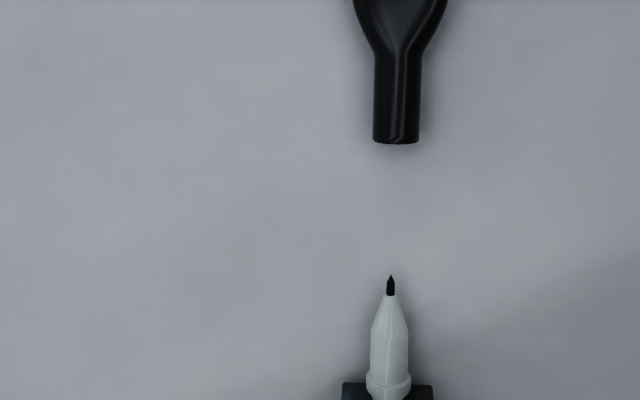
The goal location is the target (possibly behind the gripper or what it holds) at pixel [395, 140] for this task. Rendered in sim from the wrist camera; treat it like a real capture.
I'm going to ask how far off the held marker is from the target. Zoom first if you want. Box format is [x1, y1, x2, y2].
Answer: [190, 70, 520, 400]
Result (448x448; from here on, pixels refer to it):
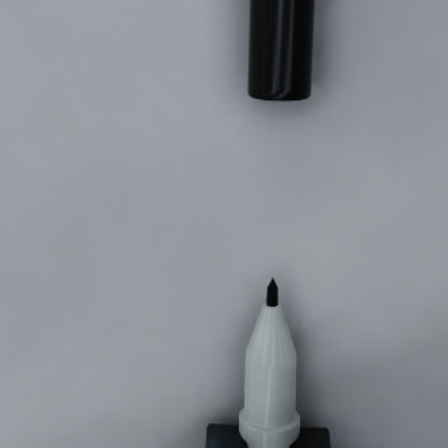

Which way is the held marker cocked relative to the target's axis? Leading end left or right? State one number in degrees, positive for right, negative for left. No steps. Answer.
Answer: 0

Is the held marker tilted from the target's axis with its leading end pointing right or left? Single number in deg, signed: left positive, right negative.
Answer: 0
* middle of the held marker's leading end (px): (272, 276)
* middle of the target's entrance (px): (279, 96)
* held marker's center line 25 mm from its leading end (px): (269, 411)
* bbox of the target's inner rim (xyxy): [251, 91, 306, 100]
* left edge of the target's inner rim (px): (251, 95)
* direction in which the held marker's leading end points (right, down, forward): [-0.01, -0.97, -0.24]
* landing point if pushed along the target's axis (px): (278, 96)
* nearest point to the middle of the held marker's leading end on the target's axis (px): (273, 276)
